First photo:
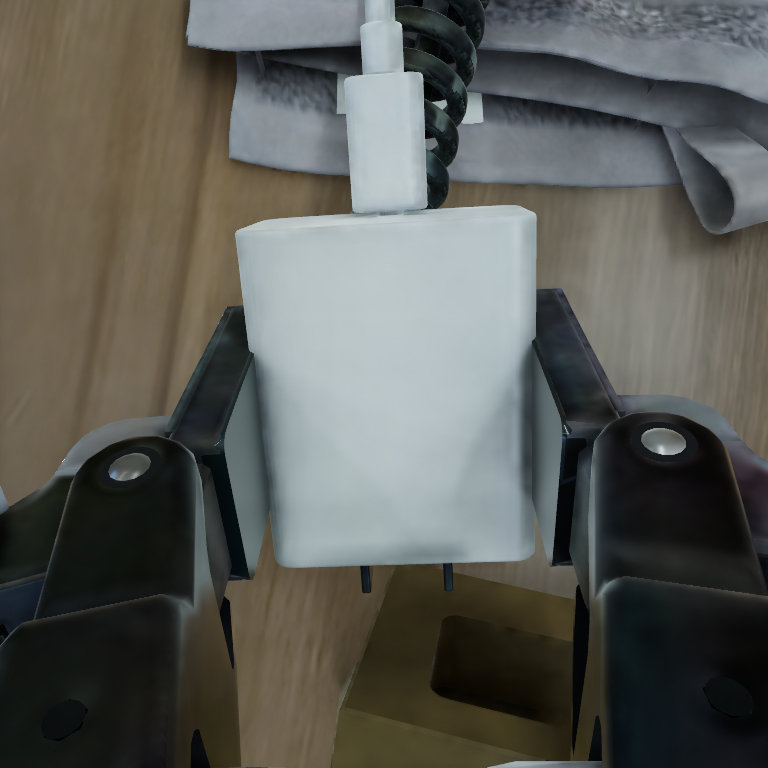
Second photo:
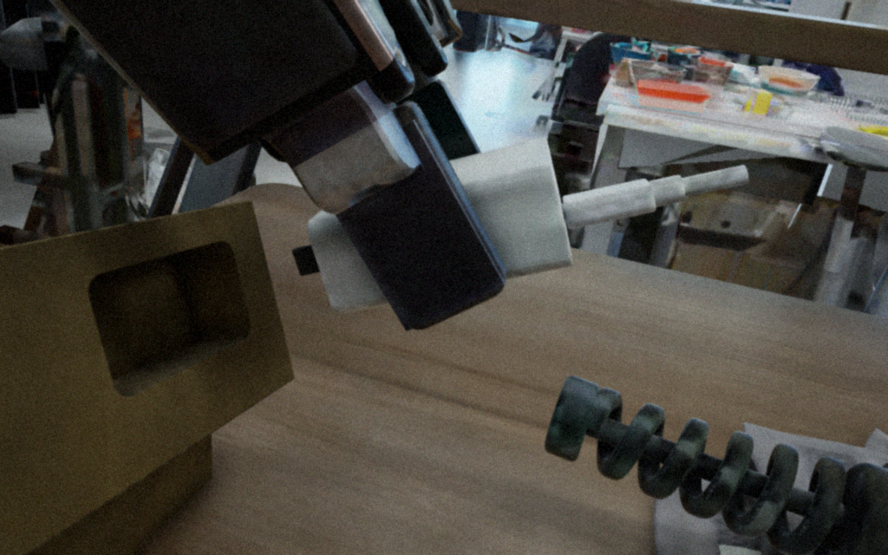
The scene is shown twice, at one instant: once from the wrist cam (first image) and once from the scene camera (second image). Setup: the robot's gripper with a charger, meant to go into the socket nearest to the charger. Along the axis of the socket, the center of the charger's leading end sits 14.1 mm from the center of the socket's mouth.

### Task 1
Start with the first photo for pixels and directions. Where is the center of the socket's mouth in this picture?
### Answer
[554, 677]
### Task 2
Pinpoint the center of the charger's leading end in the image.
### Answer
[408, 582]
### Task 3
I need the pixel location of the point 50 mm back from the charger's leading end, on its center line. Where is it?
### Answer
[388, 261]
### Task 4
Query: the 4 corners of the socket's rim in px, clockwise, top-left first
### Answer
[443, 611], [667, 663], [695, 761], [425, 693]
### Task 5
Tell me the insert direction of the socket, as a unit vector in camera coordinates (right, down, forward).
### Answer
[-0.13, 0.95, 0.29]
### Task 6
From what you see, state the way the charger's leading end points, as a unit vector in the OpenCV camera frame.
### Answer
[0.06, 0.95, 0.29]
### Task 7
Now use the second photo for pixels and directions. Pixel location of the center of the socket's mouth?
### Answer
[181, 310]
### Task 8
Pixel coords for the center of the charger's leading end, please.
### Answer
[305, 253]
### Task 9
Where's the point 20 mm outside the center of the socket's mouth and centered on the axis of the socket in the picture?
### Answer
[266, 298]
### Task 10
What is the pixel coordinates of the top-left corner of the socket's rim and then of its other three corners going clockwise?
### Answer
[82, 277], [229, 238], [254, 335], [118, 403]
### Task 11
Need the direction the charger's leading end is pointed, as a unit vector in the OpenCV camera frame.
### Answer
[-0.96, 0.21, 0.19]
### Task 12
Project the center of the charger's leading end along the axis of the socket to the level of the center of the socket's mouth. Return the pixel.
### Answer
[252, 262]
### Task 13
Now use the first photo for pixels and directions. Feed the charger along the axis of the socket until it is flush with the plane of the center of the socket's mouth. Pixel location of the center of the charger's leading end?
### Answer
[395, 656]
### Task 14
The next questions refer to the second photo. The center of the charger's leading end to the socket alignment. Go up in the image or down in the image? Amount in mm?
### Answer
Down, 7.7 mm
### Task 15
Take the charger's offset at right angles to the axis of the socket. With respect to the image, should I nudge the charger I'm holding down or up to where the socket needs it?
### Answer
down
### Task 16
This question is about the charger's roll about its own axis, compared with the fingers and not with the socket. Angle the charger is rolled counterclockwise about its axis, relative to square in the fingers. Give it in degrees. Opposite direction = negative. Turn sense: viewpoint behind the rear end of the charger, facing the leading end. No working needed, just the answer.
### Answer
-1
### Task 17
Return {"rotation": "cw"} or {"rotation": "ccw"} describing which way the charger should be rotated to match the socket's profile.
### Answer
{"rotation": "cw"}
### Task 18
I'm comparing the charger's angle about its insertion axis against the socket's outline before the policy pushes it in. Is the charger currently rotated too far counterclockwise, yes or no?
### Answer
Yes.
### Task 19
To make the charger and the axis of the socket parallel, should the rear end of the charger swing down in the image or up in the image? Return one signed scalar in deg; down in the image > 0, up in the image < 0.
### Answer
4
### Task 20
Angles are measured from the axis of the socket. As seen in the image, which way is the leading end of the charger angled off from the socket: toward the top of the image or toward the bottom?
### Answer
bottom
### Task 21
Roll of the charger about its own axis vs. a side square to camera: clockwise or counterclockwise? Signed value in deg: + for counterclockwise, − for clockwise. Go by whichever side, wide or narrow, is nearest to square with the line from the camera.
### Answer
13
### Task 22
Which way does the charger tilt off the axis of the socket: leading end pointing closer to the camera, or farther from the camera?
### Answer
Closer
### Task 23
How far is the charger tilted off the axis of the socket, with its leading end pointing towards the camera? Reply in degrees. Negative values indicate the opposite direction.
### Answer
10
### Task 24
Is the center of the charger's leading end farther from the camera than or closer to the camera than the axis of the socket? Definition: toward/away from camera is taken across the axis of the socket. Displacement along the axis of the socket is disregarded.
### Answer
Farther
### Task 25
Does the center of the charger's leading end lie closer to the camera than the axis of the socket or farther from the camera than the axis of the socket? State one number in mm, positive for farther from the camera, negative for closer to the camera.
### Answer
24.9
